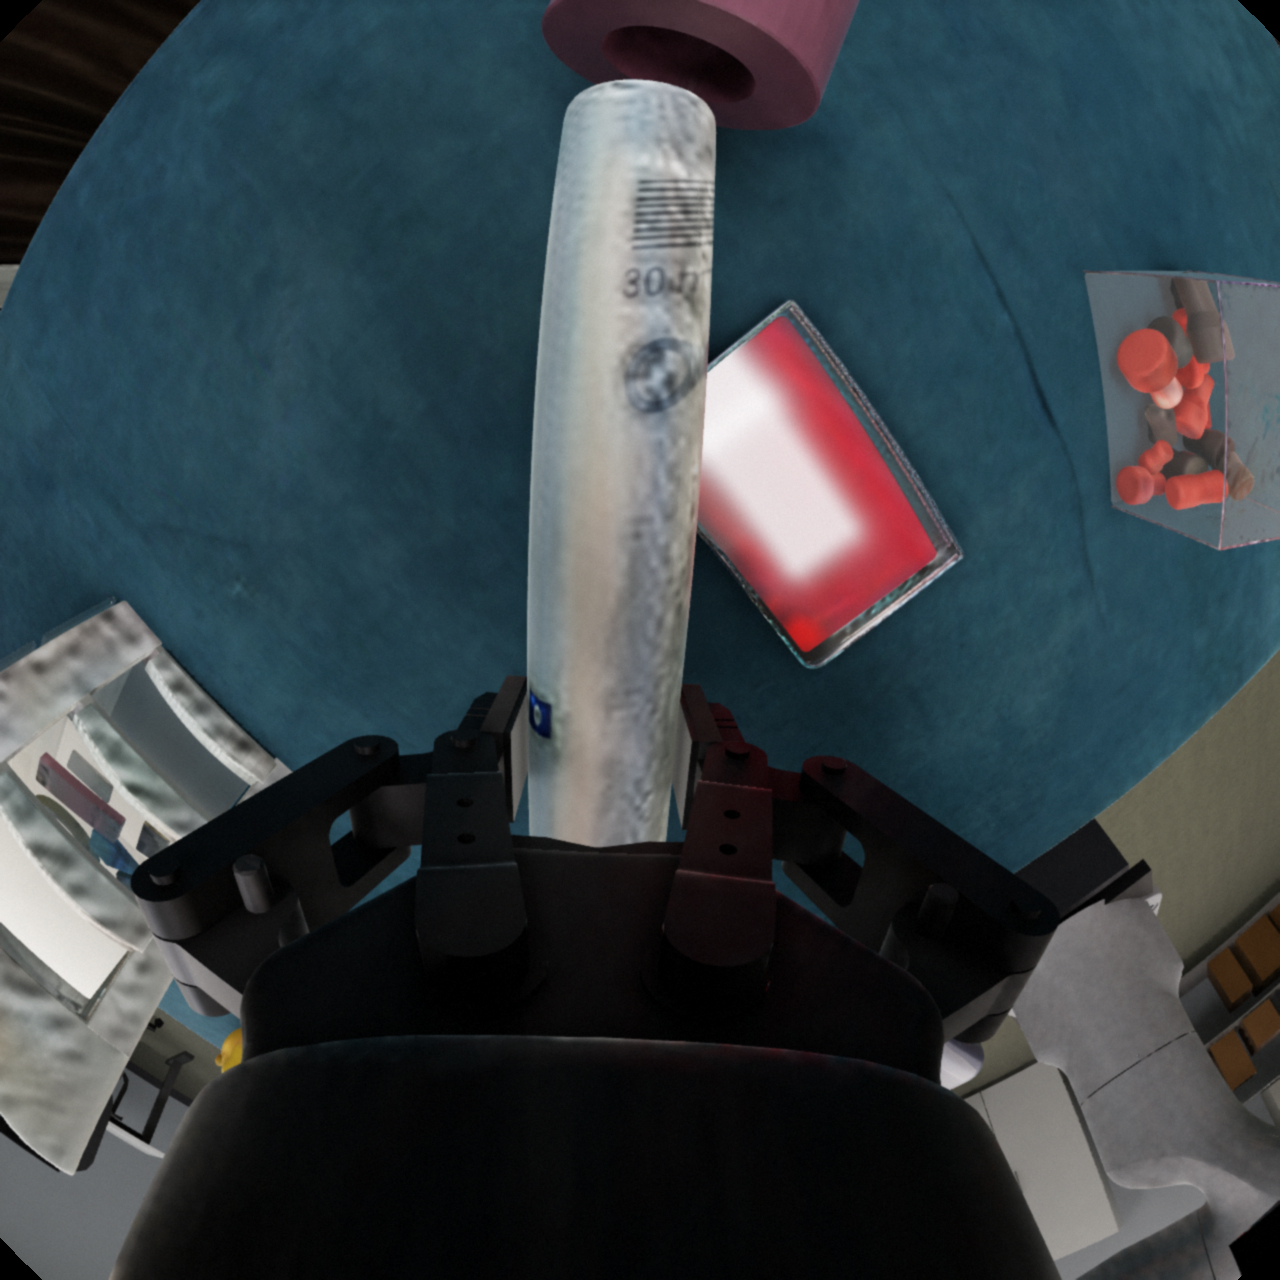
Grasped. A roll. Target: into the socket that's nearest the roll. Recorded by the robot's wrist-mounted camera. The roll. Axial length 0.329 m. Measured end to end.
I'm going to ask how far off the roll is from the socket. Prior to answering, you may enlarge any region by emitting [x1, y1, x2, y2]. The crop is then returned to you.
[160, 0, 950, 790]
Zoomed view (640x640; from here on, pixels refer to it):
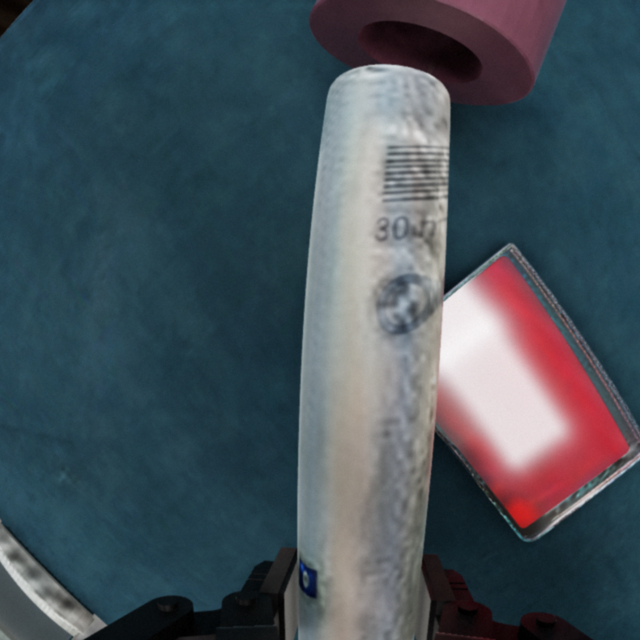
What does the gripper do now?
Tilt the roll's back end 13° left and 12° to the far side, pivoting on its leading end. Move the roll 3.8 mm right and 1.2 mm to the near side. Then push it straight in.
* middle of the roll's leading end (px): (389, 92)
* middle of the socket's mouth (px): (419, 54)
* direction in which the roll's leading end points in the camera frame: [0.06, -0.95, -0.29]
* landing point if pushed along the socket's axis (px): (406, 51)
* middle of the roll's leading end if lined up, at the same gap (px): (402, 95)
